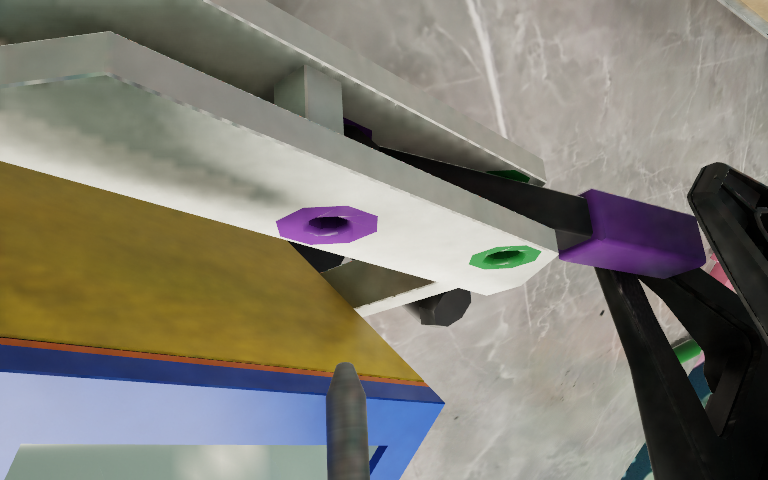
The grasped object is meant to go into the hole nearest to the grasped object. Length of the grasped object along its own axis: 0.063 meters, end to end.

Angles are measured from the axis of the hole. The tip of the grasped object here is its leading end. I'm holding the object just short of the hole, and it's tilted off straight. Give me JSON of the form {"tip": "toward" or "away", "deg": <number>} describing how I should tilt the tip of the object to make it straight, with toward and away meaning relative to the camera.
{"tip": "toward", "deg": 3}
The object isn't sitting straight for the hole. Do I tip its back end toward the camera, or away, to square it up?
Away
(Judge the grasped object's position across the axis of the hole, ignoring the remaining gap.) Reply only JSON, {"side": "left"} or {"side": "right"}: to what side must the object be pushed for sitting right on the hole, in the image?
{"side": "left"}
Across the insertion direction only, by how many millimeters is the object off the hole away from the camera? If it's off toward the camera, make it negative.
-5.9 mm
